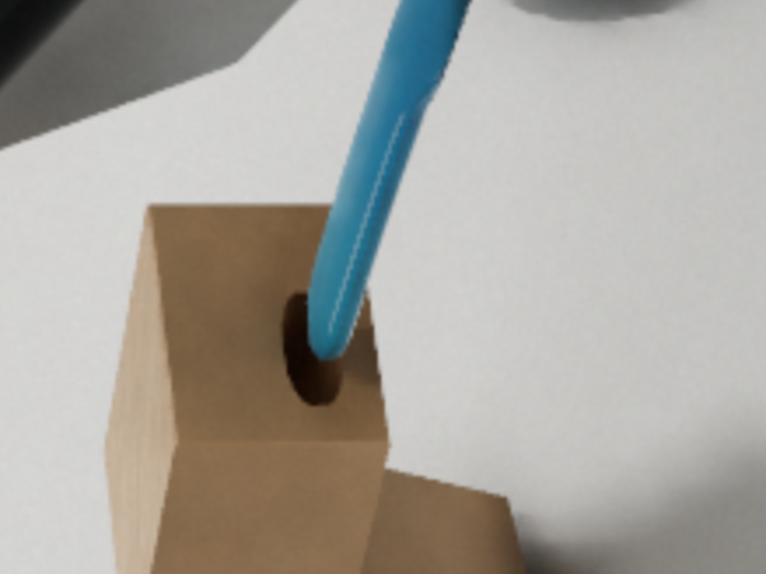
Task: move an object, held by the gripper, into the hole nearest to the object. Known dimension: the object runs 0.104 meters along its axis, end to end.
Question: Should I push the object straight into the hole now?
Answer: No. Tilt the object's back end 4 degrees to the left, pivoting on its leading end. Then push it straight in.
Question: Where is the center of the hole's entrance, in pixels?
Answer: x=311, y=348
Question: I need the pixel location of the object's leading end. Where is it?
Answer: x=319, y=342
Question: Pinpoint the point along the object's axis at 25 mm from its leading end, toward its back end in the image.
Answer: x=368, y=191
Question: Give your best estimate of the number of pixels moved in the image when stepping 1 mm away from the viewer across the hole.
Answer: 7.8
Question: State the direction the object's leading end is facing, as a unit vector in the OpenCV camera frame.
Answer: [-0.19, 0.59, 0.78]
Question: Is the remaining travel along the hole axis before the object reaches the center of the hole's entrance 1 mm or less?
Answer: Yes
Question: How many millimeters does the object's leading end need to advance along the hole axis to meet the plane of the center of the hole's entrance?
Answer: 0.8 mm
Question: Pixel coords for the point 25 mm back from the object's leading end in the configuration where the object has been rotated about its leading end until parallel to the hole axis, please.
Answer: x=352, y=189
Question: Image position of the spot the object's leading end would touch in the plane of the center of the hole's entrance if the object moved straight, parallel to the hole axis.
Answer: x=318, y=347
